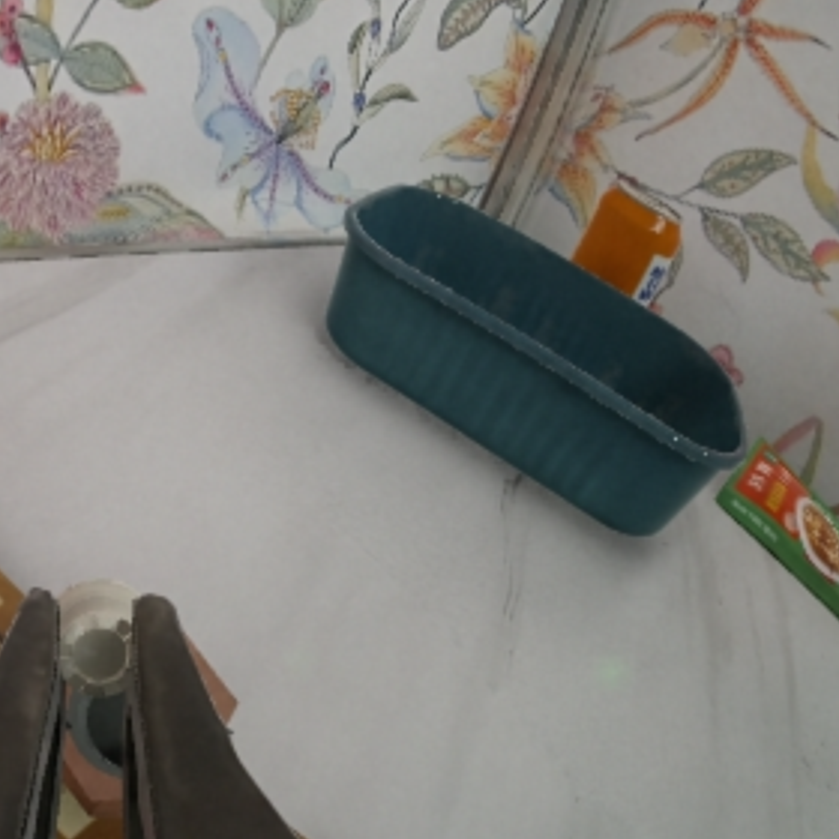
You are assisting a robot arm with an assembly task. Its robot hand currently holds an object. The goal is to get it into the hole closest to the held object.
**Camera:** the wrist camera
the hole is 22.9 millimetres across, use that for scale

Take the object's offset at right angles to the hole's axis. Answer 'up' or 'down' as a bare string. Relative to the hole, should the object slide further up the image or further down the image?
down
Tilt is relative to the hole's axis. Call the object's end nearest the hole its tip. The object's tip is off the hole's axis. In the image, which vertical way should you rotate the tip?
Down
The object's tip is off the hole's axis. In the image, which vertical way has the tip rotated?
Up
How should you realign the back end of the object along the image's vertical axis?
Tilt it up
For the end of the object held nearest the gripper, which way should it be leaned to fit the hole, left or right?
left
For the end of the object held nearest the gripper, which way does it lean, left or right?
right
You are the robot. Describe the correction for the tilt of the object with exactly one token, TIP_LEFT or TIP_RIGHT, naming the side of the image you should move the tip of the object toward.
TIP_RIGHT
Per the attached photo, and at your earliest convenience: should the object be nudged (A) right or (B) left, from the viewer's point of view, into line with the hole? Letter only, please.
A
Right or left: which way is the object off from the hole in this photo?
It's off to the left.
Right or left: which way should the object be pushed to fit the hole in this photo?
It should be pushed to the right.
